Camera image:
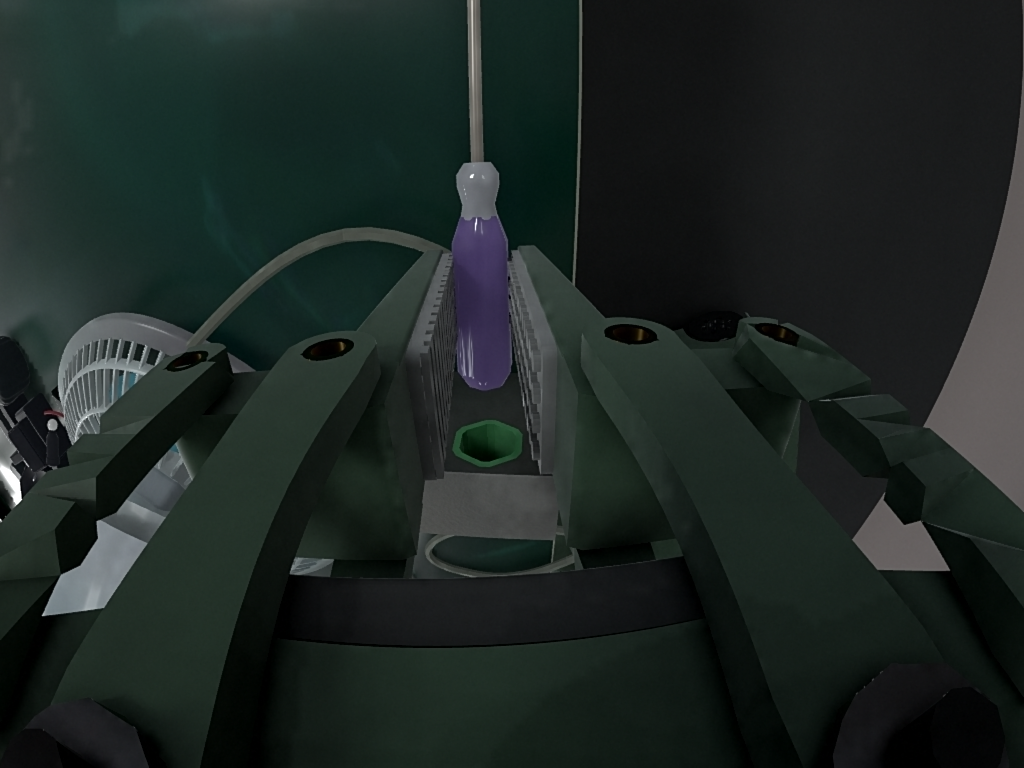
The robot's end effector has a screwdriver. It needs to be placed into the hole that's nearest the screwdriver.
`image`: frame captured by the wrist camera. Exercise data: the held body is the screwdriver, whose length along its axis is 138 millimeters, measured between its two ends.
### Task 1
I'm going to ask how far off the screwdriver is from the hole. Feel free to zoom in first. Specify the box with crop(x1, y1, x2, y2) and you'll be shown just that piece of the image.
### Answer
crop(250, 200, 760, 710)
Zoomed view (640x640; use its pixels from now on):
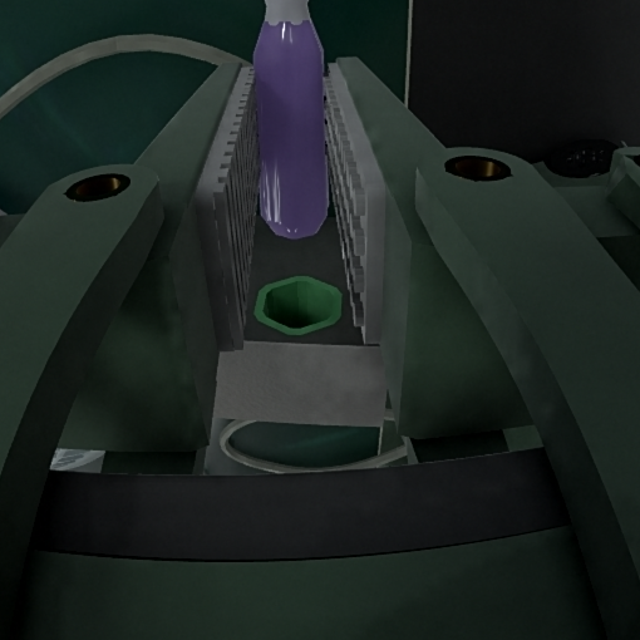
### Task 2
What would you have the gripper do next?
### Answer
Swing the screwdriver's back end 8° to the near side, pivoting on its leading end. Shift the screwdriver 14.4 mm to the far side. Then guide it straight in.
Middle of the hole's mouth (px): (298, 303)
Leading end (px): (296, 229)
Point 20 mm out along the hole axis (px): (296, 247)
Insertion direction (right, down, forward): [0.00, 0.84, 0.55]
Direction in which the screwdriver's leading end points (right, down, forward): [0.02, 0.90, 0.43]
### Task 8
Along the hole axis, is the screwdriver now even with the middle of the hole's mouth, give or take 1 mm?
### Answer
No
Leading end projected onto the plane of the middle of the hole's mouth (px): (300, 337)
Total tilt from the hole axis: 8°
